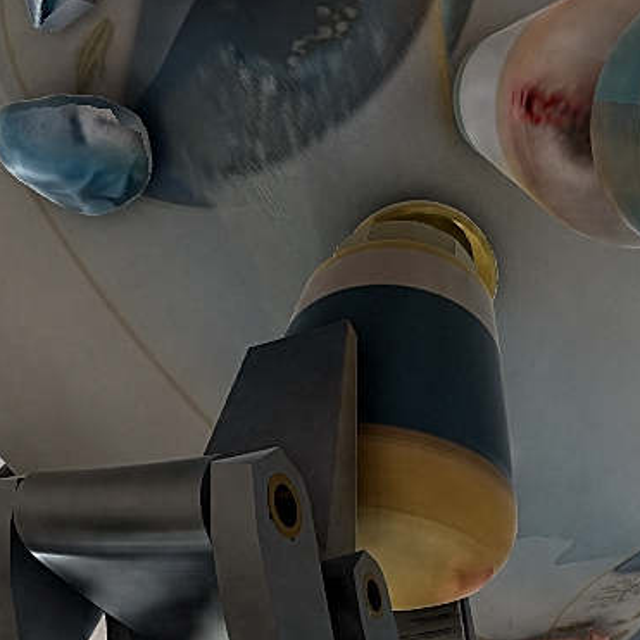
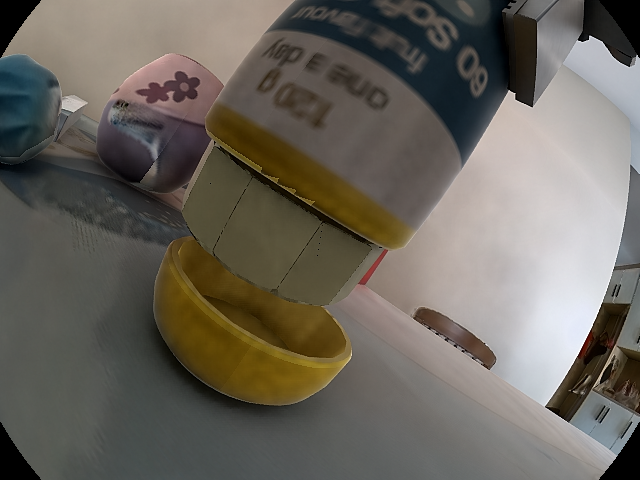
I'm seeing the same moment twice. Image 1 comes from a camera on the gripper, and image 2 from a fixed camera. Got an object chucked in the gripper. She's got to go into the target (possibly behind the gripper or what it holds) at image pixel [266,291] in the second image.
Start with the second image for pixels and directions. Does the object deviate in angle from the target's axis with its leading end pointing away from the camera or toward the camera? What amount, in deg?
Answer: 12° away

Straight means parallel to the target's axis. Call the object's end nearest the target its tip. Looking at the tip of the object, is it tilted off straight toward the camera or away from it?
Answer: Away
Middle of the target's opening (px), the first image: [418, 283]
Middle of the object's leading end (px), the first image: [401, 285]
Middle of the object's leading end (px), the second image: [267, 241]
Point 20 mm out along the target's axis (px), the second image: [303, 234]
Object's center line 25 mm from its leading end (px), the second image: [315, 167]
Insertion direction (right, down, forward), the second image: [-0.55, 0.84, 0.04]
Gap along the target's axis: 12.6 mm
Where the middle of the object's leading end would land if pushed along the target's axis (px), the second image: [245, 277]
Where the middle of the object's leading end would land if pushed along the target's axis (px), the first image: [401, 273]

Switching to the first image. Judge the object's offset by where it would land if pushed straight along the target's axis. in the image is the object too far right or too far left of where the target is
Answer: too far left

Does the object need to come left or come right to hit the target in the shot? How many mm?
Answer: Right, 6.1 mm
